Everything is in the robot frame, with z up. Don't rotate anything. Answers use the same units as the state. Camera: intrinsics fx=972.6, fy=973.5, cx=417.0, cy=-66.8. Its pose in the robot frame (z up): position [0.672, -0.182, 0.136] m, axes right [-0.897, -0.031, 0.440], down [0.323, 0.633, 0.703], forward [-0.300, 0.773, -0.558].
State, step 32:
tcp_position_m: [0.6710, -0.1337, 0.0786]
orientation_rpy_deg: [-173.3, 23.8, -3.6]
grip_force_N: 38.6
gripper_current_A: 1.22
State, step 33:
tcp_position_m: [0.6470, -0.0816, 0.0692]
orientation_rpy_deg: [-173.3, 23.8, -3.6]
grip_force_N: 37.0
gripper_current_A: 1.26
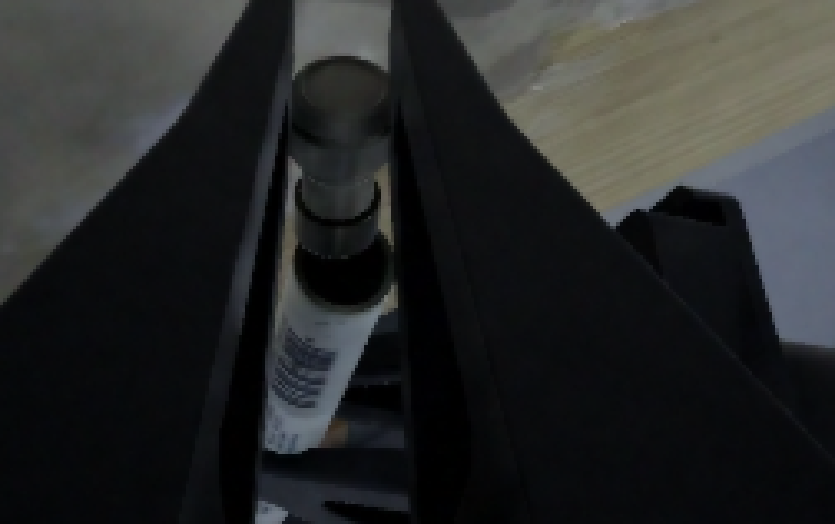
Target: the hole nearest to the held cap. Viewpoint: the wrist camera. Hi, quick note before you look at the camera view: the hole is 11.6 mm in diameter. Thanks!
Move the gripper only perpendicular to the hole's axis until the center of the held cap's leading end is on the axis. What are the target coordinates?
[0.6458, -0.0813, 0.0721]
